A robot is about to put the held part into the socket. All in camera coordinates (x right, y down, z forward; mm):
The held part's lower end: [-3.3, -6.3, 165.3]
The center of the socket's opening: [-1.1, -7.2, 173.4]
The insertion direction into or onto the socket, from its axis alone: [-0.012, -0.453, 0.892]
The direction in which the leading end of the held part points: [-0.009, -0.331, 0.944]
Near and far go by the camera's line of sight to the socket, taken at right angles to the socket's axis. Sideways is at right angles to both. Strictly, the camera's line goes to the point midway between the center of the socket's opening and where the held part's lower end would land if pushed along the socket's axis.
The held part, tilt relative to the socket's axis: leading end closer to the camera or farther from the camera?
Farther
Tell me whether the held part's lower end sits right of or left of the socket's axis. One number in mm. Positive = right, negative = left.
-2.3
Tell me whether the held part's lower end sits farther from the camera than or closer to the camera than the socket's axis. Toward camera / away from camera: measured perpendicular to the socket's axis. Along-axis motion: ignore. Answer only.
Closer
